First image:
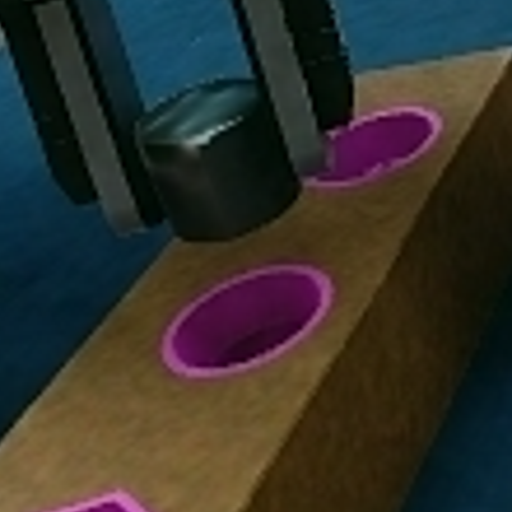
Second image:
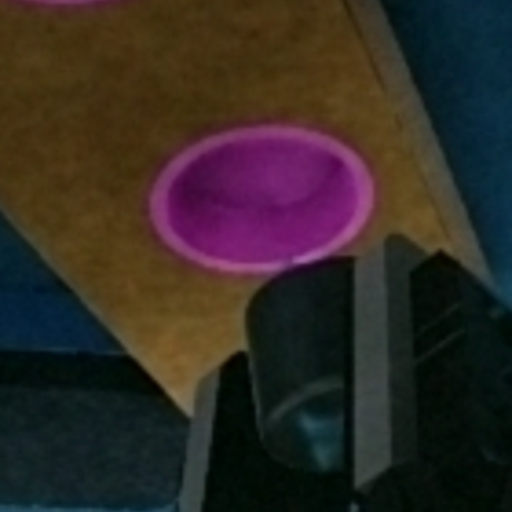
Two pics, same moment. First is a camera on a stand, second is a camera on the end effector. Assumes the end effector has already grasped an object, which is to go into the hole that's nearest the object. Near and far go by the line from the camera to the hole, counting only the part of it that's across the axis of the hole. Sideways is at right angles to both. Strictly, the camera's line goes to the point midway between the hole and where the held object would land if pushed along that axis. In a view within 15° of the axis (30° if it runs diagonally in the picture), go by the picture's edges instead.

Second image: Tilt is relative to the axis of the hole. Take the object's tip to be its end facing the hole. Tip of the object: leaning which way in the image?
Left
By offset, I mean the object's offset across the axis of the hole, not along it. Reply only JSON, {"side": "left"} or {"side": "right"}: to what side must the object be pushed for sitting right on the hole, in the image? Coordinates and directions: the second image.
{"side": "left"}
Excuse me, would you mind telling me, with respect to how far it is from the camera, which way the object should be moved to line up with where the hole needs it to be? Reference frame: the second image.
Farther from the camera
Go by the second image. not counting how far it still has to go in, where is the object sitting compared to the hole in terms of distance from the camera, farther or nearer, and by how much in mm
nearer, 2.9 mm
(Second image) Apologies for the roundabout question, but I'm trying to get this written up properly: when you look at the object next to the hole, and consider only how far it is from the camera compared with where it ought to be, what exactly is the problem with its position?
It's too close to the camera
